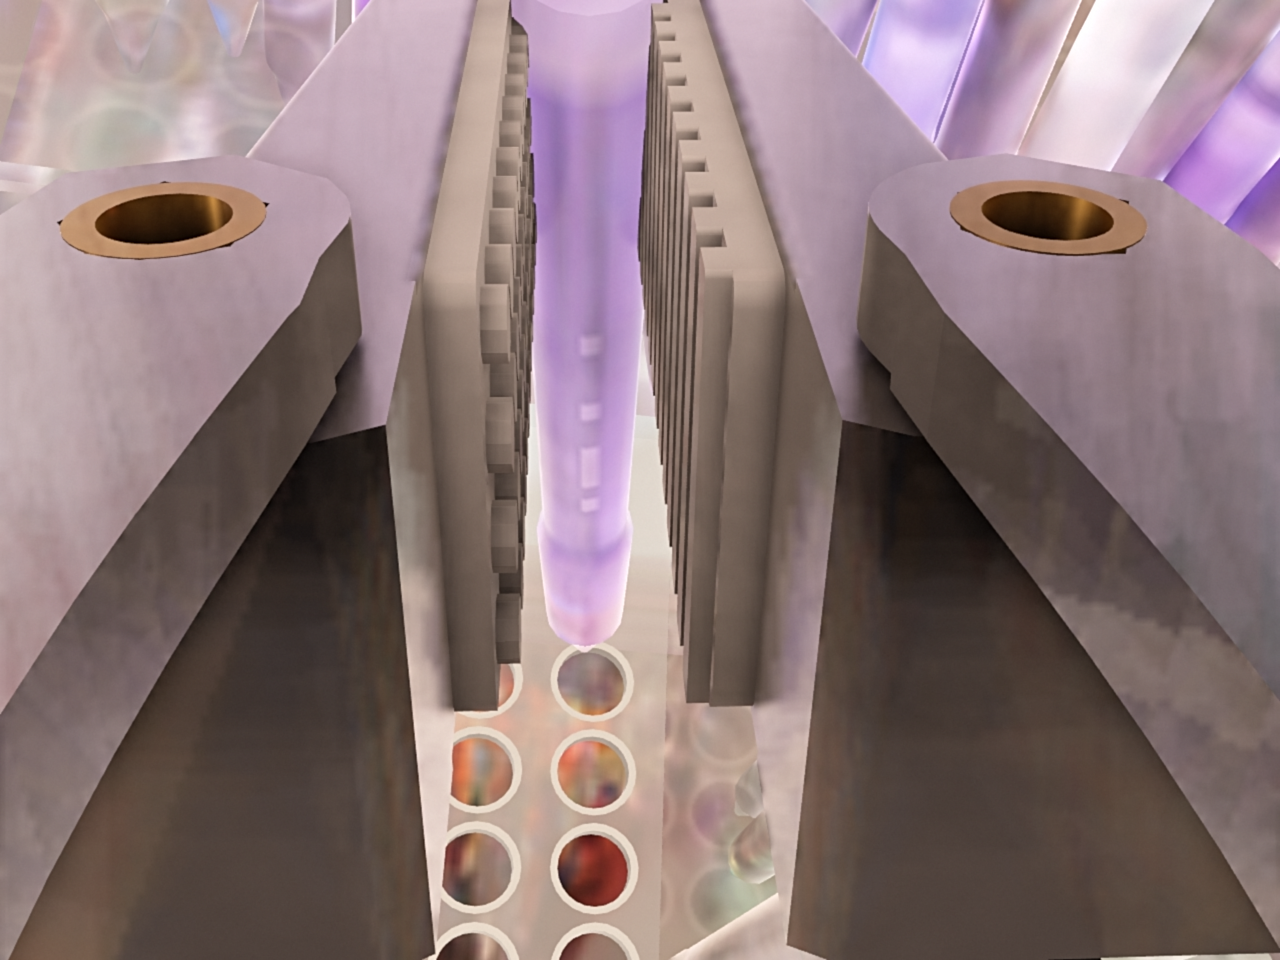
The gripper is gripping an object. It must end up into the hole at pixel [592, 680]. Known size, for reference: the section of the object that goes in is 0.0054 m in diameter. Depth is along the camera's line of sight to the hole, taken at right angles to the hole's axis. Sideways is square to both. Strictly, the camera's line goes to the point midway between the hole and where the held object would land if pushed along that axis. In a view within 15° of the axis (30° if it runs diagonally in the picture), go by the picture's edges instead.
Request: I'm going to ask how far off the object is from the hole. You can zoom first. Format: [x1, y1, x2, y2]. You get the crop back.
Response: [430, 520, 700, 790]
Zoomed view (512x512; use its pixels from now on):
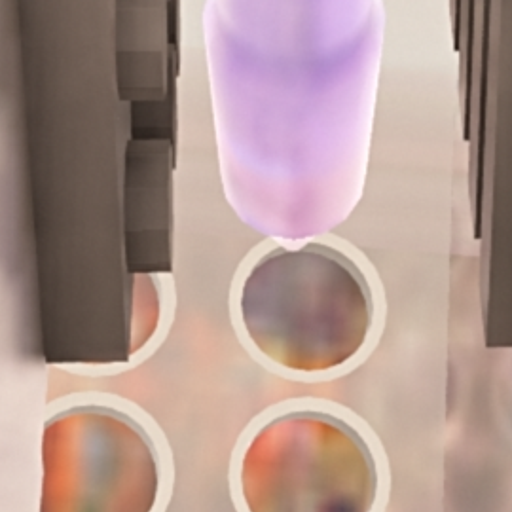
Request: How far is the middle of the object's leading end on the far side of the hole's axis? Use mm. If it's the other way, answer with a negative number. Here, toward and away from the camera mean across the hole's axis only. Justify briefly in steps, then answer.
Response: Bottom at x=292, y=242, hole at x=308, y=304
Gap along the axis ≈ 25.2 mm
Pushed straight in, it lands at x=248, y=335
Its miss has a component of 54.2 px toward the camera
Scale that way ≈ 11.16 px/mm
Offset = 54.2 / 11.16 = 4.9 mm
Final answer: -4.9
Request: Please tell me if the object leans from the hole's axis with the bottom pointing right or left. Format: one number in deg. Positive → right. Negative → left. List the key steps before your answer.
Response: Bottom at x=292, y=242
30 mm back along its center line: x=293, y=98
If it were straight, that would be at x=360, y=102
The difference has a component of 60.5 px left
At about 14.89 px/mm, that's 60.5 / 14.89 = 4.1 mm
Its top leans asin(4.1 / 30) = 8° that way, so its bottom points right
Final answer: 8
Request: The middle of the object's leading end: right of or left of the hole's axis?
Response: Left
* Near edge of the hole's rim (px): x=279, y=362
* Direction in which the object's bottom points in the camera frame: [-0.04, 0.43, 0.90]
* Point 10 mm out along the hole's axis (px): x=326, y=269
